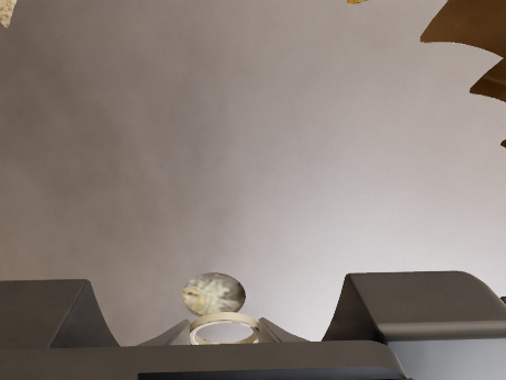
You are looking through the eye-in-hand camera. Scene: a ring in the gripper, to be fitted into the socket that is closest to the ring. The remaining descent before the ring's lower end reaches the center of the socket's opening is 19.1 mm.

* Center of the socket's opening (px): [213, 297]
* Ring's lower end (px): [224, 329]
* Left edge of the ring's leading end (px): [188, 329]
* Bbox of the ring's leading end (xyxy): [188, 311, 260, 344]
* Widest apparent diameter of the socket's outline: 64 px
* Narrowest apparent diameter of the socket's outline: 47 px
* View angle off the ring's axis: 66.2°
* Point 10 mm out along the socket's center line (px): [213, 315]
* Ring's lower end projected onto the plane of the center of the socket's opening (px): [224, 292]
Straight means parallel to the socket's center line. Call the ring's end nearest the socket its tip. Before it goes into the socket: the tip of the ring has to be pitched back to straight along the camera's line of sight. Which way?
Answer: Away from the lens
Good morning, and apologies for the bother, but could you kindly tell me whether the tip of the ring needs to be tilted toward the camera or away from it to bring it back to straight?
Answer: Away
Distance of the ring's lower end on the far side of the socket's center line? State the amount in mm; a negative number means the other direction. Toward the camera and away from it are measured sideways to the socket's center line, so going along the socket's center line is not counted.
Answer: -2.7
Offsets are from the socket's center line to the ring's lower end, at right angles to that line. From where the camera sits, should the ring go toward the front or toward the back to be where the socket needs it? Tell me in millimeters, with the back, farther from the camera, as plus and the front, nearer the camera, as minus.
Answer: +2.7 mm
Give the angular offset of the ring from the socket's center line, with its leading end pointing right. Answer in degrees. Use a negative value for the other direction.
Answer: -0.8
